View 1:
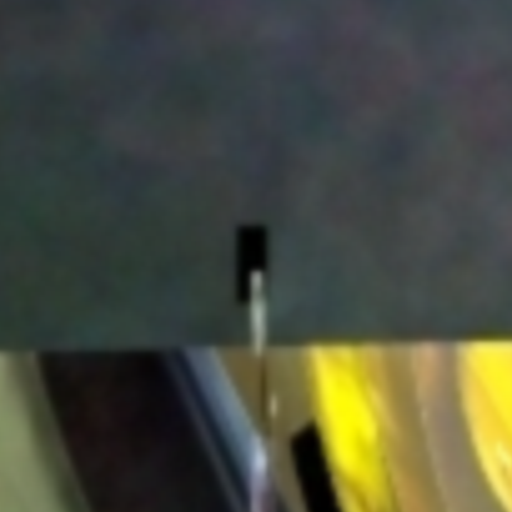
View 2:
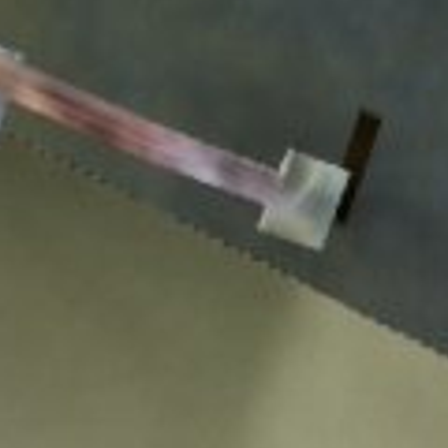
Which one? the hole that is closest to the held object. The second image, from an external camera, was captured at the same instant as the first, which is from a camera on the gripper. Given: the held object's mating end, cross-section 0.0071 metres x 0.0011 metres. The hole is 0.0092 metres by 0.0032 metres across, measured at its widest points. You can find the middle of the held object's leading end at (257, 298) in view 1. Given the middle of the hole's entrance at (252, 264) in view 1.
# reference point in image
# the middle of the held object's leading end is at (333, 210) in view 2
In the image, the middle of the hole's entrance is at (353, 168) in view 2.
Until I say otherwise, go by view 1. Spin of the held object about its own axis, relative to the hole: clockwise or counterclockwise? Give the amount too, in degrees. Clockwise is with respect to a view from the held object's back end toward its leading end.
0.0°
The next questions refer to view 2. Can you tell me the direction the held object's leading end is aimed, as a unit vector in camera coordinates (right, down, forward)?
[0.69, 0.19, 0.69]
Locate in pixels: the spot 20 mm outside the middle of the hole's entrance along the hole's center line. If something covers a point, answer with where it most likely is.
(159, 104)
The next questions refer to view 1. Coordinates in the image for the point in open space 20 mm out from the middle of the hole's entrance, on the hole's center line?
(255, 364)
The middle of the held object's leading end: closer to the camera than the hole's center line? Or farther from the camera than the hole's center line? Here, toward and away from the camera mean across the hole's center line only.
farther
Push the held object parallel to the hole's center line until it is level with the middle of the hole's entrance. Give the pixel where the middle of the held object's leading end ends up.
(257, 294)
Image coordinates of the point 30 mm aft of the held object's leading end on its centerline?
(262, 444)
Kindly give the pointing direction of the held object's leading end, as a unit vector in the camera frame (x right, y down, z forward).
[-0.07, -0.33, 0.94]
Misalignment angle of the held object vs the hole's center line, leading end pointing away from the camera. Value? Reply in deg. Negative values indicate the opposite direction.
3.3
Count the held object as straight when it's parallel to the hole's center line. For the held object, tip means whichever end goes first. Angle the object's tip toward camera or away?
toward
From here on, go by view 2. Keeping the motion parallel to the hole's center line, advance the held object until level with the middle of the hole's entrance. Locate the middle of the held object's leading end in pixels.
(341, 213)
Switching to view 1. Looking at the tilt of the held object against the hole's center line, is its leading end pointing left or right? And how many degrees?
0.0°
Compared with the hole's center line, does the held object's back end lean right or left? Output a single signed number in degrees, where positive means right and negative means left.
0.0
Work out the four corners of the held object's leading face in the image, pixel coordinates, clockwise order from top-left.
(253, 270), (262, 270), (262, 326), (253, 327)
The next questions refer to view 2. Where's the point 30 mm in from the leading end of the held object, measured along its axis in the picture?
(38, 95)
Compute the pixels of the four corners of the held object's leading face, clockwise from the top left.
(345, 170), (351, 173), (320, 251), (314, 247)
